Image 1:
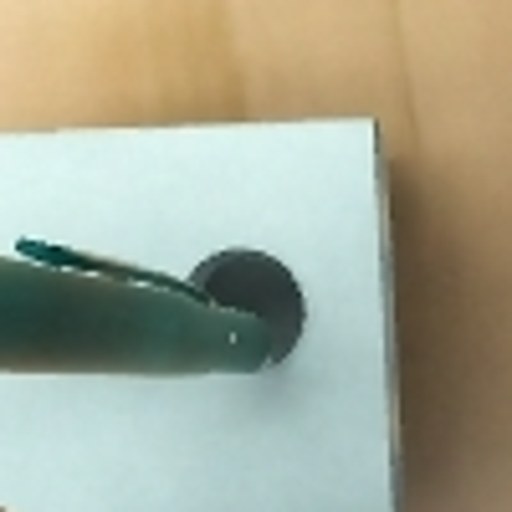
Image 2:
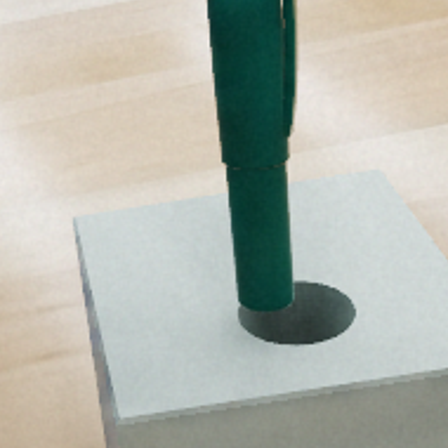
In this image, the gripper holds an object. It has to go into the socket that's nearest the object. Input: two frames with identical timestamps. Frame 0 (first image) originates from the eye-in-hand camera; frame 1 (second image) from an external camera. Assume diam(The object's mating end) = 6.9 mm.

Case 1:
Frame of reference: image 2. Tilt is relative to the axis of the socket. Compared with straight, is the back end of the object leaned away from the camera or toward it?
Away from the camera
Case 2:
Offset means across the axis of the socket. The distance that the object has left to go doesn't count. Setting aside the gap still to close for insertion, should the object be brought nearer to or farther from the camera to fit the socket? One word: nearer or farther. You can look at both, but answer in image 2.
farther
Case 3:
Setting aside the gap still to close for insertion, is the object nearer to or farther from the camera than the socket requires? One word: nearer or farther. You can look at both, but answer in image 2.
nearer
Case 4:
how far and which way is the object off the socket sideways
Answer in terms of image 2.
3.0 mm left
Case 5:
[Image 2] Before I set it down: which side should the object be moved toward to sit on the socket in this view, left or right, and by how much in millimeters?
Right, 3.0 millimeters
